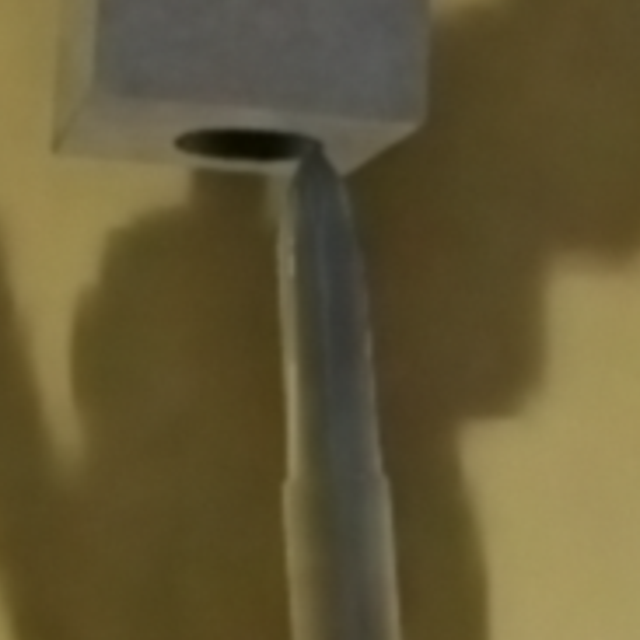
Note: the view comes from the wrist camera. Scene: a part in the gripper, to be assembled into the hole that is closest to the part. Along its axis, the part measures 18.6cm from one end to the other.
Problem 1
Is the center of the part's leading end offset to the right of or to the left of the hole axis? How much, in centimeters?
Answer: right, 0.43 cm
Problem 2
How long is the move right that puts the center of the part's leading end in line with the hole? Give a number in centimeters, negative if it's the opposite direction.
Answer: -0.43
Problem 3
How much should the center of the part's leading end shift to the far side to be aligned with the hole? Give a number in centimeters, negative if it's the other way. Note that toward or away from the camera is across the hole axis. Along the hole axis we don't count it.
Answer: -0.03
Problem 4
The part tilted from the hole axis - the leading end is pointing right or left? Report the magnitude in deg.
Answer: left, 5°
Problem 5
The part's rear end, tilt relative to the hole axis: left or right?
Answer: right
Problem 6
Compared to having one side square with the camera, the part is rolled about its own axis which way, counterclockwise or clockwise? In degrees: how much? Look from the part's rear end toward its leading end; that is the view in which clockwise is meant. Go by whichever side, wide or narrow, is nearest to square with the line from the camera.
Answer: clockwise, 18°
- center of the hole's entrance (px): (248, 145)
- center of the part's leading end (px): (313, 151)
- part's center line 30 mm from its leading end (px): (344, 611)
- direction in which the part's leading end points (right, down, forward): [-0.07, -0.98, 0.17]
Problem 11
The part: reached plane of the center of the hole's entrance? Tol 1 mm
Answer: yes
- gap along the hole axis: 0.02 cm
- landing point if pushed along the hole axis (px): (313, 148)
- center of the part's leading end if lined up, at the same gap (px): (248, 148)
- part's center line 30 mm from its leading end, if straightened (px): (300, 612)
